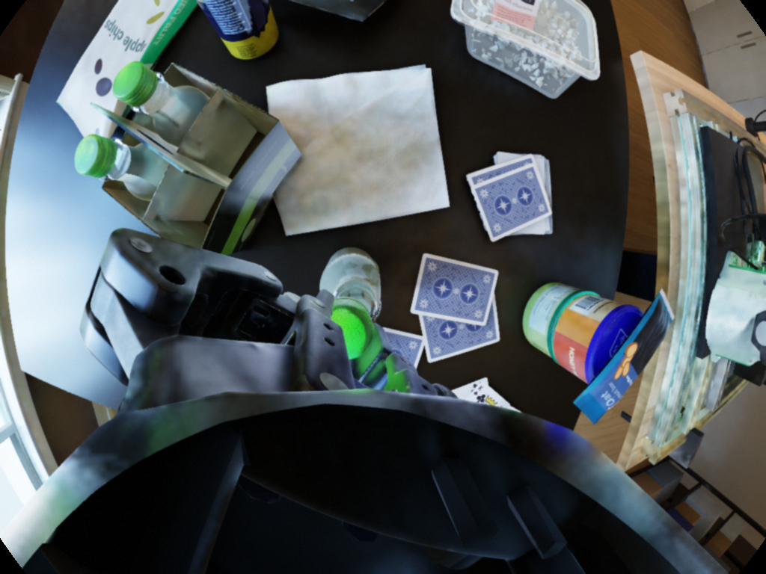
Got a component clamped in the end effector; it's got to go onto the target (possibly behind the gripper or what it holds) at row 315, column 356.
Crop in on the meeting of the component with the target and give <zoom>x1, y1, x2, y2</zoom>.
<zoom>280, 290, 390, 400</zoom>
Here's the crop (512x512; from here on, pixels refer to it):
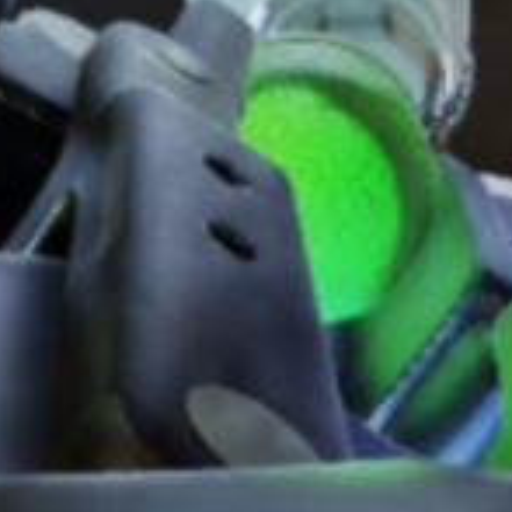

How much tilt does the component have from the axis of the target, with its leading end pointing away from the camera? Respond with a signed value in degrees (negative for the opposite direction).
0

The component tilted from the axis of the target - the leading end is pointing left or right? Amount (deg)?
Left, 1°

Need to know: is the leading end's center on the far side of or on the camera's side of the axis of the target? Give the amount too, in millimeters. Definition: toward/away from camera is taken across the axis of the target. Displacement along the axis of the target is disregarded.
Far side, 1.8 mm

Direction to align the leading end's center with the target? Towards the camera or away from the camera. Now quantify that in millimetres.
Towards, 1.8 mm

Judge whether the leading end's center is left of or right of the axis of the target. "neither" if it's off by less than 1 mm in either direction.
Left

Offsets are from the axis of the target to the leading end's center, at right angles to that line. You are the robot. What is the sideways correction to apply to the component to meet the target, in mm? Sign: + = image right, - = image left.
+6.2 mm
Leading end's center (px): (301, 152)
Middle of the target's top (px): (358, 116)
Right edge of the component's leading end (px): (425, 143)
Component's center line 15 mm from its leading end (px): (303, 197)
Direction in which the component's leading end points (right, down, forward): [-0.13, -0.17, 0.98]
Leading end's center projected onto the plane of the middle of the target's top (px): (301, 136)
